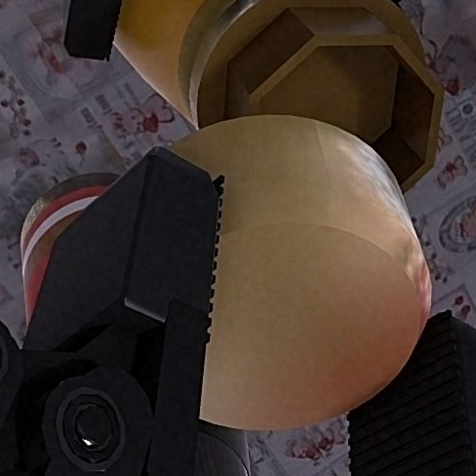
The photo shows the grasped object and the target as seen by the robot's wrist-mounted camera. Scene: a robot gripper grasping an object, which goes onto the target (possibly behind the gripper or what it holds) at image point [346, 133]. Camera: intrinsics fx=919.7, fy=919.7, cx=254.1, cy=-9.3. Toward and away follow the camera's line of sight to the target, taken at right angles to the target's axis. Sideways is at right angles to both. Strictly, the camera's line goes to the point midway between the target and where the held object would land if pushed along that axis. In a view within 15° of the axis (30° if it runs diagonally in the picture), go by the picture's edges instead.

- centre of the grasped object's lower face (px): (263,230)
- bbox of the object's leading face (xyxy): [119, 112, 404, 332]
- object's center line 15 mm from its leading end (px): (278,329)
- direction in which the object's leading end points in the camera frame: [-0.09, -0.46, 0.88]
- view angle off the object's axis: 42°
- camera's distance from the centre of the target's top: 12.1 cm
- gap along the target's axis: 9 mm
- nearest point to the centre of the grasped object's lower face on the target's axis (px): (372,165)
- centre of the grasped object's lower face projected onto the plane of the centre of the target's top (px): (245,193)

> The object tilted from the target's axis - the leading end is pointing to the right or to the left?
right

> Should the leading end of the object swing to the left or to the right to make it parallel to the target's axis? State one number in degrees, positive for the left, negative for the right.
13

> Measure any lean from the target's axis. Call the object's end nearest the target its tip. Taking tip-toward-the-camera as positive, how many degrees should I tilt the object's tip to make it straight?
-5 degrees

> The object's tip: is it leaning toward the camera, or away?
toward
